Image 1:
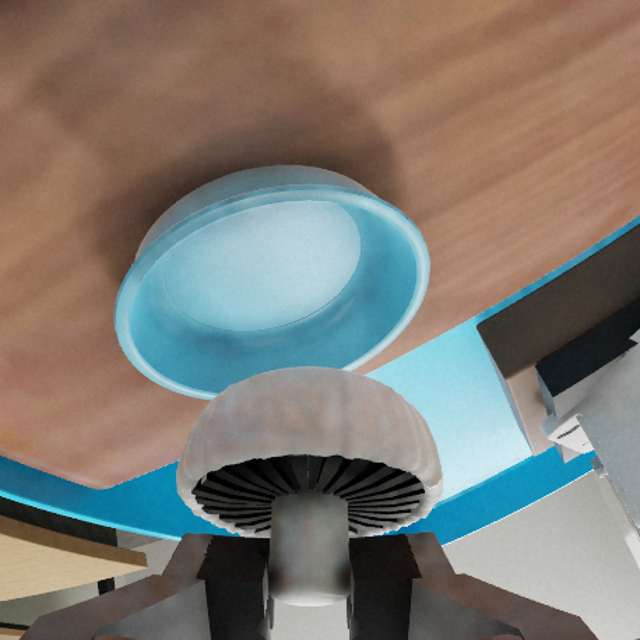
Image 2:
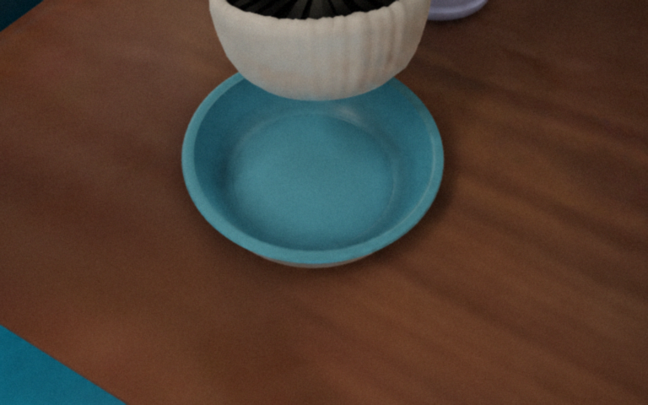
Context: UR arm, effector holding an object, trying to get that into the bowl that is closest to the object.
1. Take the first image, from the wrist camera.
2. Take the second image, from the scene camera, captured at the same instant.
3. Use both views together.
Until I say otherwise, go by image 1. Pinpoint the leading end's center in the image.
[310, 416]

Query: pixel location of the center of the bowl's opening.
[279, 319]

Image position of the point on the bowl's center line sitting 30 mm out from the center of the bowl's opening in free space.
[315, 439]

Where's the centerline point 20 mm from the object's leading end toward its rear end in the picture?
[309, 513]

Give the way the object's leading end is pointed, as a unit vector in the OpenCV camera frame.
[0.00, -0.62, 0.78]

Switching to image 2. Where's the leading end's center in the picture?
[323, 65]

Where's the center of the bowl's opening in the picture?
[313, 142]

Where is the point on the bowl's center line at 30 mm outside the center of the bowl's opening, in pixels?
[314, 57]

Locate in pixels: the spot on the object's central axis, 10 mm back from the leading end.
[321, 23]

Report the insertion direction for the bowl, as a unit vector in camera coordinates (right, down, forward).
[-0.03, 0.52, 0.85]

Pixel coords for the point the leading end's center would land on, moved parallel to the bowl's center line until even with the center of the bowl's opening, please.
[321, 138]

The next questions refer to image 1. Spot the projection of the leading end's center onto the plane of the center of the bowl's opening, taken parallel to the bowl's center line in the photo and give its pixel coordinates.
[279, 312]

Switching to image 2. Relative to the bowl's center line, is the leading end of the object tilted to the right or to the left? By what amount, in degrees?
right, 5°

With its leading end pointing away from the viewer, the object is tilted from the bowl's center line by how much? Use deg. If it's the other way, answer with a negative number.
-16

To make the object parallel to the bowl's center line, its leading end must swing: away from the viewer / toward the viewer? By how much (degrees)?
away, 16°

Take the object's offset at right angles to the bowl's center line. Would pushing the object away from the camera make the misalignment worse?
Yes

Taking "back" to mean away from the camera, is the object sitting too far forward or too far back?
too far back
